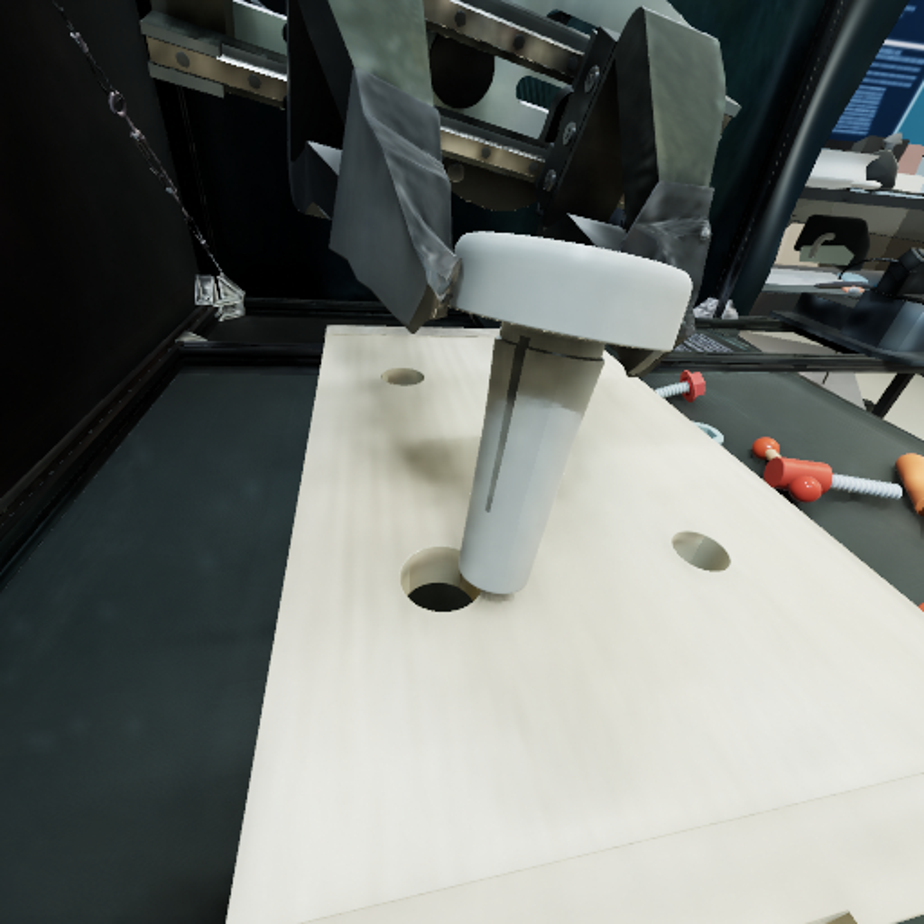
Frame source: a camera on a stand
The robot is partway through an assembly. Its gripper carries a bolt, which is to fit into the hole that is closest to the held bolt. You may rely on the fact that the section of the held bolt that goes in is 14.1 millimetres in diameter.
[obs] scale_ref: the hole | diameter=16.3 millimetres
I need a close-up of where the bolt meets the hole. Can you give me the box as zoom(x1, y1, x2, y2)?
zoom(300, 260, 700, 660)
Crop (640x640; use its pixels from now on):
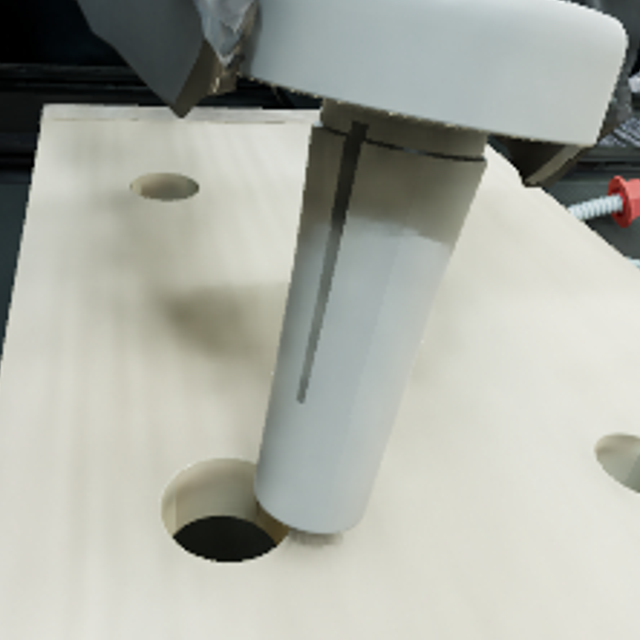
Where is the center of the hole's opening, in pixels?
[227, 505]
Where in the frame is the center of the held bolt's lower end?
[309, 497]
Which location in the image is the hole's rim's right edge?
[293, 515]
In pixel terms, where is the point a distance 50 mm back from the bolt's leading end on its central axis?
[418, 60]
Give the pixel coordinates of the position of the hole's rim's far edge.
[236, 458]
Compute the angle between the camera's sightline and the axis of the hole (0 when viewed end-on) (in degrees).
41°
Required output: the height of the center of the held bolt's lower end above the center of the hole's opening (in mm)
3 mm
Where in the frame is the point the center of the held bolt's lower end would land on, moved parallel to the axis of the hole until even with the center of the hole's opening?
[305, 515]
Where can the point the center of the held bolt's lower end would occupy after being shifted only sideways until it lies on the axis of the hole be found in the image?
[229, 487]
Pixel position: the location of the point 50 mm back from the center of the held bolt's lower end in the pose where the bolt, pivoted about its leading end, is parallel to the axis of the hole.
[387, 71]
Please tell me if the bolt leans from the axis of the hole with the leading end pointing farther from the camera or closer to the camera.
Closer
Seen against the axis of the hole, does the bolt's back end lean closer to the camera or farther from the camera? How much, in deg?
Farther, 12°
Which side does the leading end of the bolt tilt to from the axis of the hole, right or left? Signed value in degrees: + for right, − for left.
-4
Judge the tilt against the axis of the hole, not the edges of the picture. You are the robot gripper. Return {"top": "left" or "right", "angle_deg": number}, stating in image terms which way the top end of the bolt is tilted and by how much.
{"top": "right", "angle_deg": 4}
